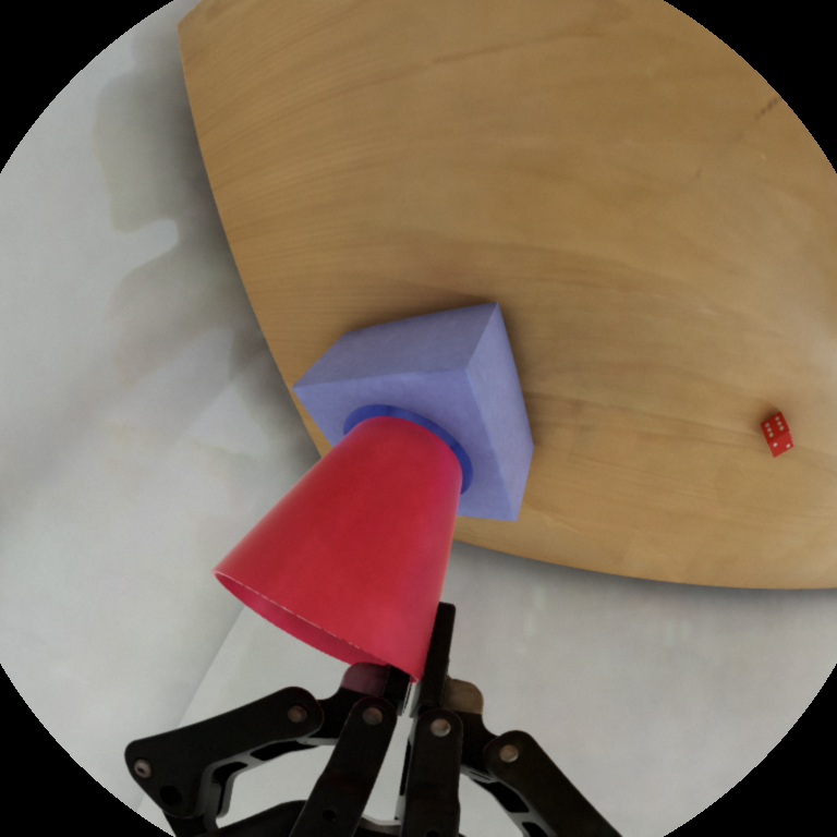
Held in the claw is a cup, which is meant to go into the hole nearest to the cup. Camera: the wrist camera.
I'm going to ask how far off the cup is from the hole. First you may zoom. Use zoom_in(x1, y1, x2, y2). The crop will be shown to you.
zoom_in(210, 280, 650, 720)
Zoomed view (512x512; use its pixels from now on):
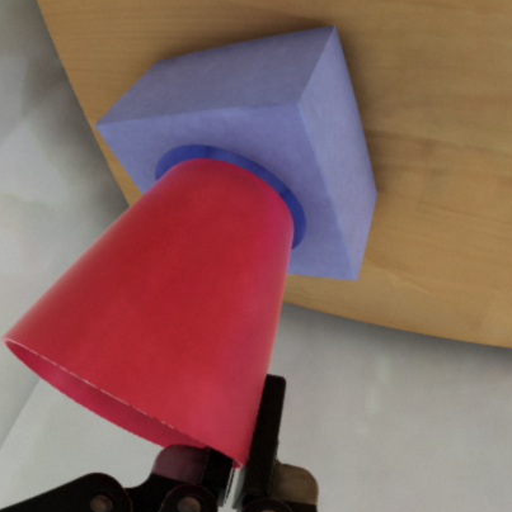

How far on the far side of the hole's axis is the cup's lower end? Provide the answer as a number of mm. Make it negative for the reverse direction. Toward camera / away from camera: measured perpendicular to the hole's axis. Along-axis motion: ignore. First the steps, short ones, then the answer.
Leading end at [224, 215], hole at [226, 207]
Gap along the axis ≈ 6.3 mm
Pushed straight in, it lands at [230, 203]
Its miss has a component of 4.7 px toward the camera
Scale that way ≈ 1.33 px/mm
Offset = 4.7 / 1.33 = 3.5 mm
Answer: -3.5

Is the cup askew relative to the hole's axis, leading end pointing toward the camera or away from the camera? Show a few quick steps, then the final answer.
If it were straight, the cup would be seen about 59° from end-on
It's seen about 51° from end-on
Its rear end leans 59 - 51 = 8° toward the camera, so its leading end points away from the camera
Answer: away

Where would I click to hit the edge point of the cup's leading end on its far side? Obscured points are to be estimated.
[205, 249]

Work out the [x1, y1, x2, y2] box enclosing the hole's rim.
[155, 144, 306, 255]

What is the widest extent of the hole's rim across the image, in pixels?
164 px

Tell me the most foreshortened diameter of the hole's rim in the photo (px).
89 px

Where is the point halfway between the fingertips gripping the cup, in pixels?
[255, 388]

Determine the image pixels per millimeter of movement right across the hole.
2.4

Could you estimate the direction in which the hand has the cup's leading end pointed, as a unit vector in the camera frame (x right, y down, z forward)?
[0.33, -0.60, 0.73]
